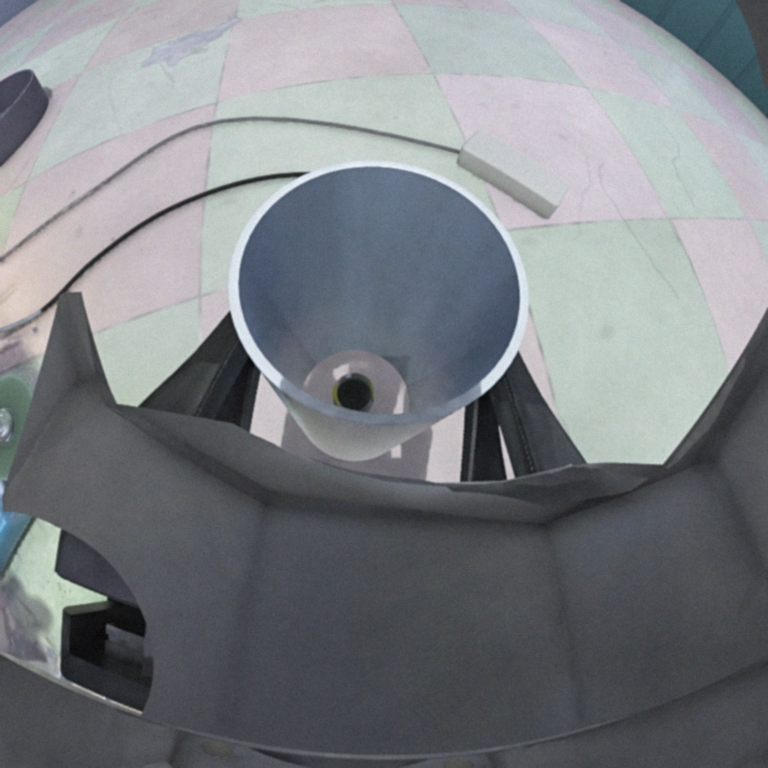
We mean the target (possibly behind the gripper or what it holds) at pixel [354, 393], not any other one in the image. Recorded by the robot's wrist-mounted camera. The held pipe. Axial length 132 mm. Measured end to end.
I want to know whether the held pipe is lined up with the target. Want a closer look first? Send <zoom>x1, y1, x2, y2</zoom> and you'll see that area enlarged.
<zoom>260, 290, 460, 490</zoom>
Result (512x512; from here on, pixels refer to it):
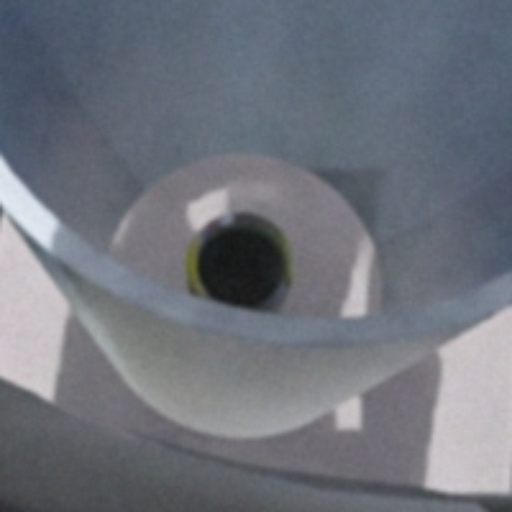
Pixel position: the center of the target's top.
(240, 264)
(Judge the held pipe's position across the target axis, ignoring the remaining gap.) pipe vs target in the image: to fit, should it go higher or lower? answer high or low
high
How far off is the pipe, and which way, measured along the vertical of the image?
6.8 mm toward the bottom
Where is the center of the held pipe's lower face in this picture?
(243, 287)
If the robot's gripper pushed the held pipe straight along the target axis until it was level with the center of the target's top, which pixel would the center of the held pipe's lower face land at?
(241, 295)
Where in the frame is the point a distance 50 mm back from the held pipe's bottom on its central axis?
(256, 223)
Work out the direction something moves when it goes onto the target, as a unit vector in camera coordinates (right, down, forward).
[-0.10, 0.24, 0.97]
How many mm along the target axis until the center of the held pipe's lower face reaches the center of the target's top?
Can't tell exactly from nearly end-on: about 4 to 26 mm. A look from the side would settle it.
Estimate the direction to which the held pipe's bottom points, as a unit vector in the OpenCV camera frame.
[-0.11, 0.24, 0.96]
